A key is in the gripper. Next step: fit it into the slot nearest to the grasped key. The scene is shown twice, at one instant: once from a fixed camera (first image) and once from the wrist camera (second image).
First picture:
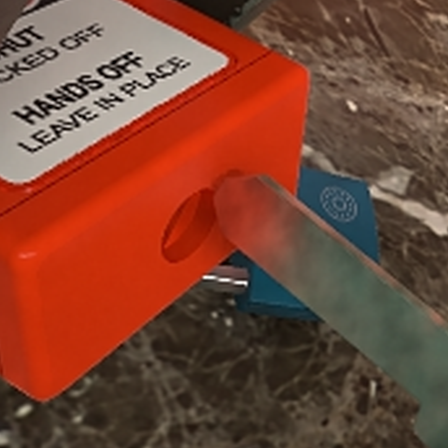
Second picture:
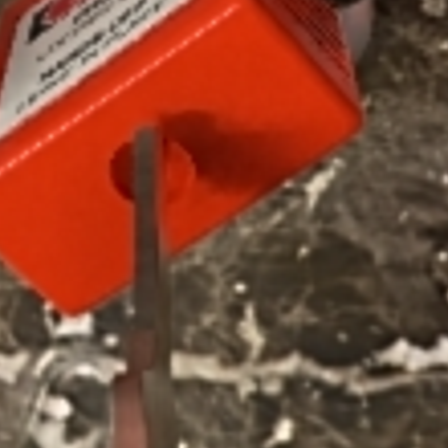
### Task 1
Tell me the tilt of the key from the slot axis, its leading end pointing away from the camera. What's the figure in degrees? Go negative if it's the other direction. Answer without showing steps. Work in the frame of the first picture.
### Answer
-3
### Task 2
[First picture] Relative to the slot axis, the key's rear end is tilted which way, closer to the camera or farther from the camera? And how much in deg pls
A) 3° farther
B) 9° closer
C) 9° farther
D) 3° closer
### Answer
A
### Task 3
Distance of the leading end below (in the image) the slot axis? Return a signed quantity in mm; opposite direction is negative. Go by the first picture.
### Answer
-4.9
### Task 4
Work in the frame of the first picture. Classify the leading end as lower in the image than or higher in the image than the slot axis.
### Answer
Higher
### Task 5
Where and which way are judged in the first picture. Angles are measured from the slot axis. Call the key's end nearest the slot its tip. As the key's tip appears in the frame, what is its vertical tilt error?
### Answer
Tip tilted up
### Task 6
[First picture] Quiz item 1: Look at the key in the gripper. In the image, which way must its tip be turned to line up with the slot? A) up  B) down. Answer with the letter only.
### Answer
B
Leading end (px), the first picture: (223, 186)
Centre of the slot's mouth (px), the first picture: (190, 225)
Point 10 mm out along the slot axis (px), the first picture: (271, 272)
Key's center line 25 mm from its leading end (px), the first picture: (415, 345)
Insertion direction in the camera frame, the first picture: [-0.86, -0.46, 0.23]
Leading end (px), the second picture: (150, 135)
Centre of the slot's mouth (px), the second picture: (151, 172)
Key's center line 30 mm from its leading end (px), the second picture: (153, 380)
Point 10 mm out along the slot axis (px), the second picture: (149, 230)
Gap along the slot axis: 1.3 mm
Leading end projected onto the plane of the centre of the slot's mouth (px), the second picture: (150, 128)
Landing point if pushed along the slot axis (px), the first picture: (213, 181)
